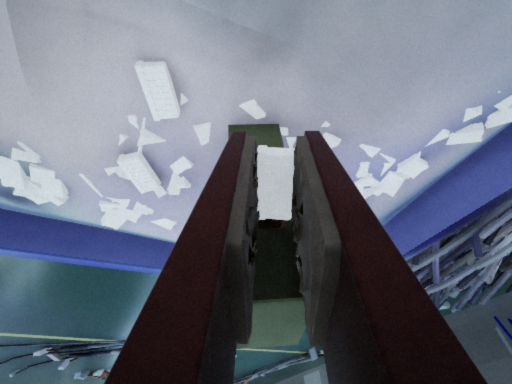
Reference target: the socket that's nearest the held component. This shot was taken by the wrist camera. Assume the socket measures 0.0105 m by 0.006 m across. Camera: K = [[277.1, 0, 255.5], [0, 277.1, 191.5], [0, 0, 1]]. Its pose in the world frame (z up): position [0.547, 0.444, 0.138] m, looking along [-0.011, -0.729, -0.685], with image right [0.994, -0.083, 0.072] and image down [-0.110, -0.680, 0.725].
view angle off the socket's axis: 38 degrees
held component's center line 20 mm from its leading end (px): (276, 150)
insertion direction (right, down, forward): [-0.02, 0.69, 0.73]

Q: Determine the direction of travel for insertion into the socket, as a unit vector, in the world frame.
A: [-0.10, -0.99, 0.00]

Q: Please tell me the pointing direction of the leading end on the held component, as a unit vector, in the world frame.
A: [-0.08, -0.96, 0.26]
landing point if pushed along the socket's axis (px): (274, 218)
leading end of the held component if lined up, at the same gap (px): (266, 217)

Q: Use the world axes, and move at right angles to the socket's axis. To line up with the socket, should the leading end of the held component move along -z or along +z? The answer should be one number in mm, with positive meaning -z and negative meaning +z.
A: 0

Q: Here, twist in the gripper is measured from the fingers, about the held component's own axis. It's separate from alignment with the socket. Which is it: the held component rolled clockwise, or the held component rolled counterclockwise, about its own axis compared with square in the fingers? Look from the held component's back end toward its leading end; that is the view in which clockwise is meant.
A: clockwise

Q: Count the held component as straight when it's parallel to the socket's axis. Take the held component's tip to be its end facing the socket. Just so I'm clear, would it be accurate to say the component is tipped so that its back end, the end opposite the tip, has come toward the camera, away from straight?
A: No

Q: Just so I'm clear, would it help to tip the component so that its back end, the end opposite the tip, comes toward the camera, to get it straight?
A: Yes
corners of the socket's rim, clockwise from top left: (247, 212), (283, 211), (285, 227), (248, 229)
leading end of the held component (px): (274, 216)

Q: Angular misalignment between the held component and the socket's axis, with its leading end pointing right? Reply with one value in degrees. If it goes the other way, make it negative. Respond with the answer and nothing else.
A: 4

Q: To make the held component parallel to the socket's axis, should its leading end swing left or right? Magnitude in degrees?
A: left, 4 degrees

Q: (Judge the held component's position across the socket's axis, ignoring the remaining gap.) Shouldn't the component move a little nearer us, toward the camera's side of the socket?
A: Yes

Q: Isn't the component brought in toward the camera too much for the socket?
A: No
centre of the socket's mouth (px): (266, 220)
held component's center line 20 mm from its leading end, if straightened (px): (280, 162)
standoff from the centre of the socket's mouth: 1 mm

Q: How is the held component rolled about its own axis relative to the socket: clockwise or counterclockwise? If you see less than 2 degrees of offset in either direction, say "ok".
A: clockwise

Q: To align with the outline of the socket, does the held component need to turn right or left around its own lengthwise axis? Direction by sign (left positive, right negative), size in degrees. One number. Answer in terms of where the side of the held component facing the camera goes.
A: -13
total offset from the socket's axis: 2 mm
